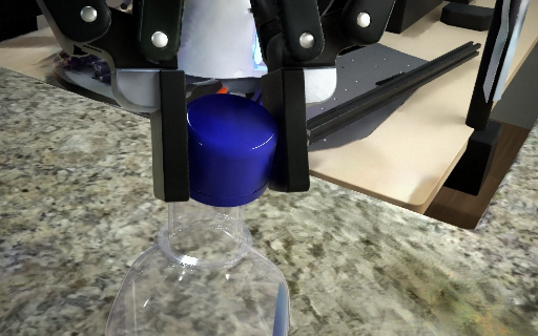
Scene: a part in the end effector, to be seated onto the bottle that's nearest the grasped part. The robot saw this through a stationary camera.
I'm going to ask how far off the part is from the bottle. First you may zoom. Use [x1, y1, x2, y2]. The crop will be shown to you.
[120, 30, 330, 240]
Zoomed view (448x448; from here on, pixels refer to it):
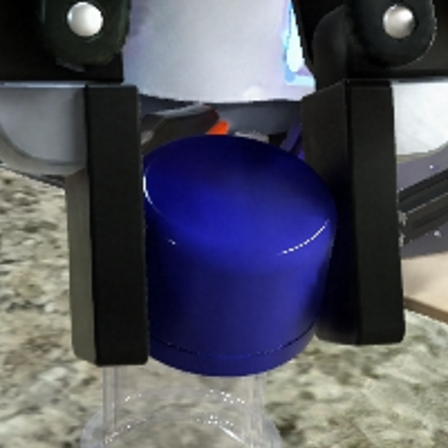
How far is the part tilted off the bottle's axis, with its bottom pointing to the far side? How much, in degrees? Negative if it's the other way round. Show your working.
Bottom at (214, 305)
20 mm back along its center line: (231, 199)
If it were straight, that would be at (221, 183)
The difference has a component of 12.0 px to the near side
At about 3.0 px/mm, that's 12.0 / 3.0 = 4.0 mm
Its upper end leans asin(4.0 / 20) = 12° that way, so its bottom points to the far side
So: 12
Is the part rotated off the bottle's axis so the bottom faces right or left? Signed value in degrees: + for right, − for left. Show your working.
Bottom at (214, 305)
20 mm back along its center line: (231, 199)
If it were straight, that would be at (221, 183)
The difference has a component of 9.7 px right
At about 7.07 px/mm, that's 9.7 / 7.07 = 1.4 mm
Its upper end leans asin(1.4 / 20) = 4° that way, so its bottom points left
So: -4
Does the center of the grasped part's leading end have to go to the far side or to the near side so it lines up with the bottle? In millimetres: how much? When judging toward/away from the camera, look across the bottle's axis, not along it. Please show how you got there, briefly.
Bottom at (214, 305), bottle at (186, 331)
Gap along the axis ≈ 6.1 mm
Pushed straight on, it lands at (213, 339)
Its miss has a component of 7.2 px to the near side
Scale that way ≈ 3.39 px/mm
Offset = 7.2 / 3.39 = 2.1 mm
So: far side, 2.1 mm
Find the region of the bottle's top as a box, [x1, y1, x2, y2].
[104, 291, 269, 375]
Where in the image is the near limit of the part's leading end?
(210, 378)
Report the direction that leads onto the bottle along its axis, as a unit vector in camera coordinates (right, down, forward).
[-0.09, 0.87, 0.49]
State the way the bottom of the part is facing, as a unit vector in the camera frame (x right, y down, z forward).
[-0.16, 0.75, 0.64]
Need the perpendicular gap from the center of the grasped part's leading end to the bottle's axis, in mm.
4.6 mm
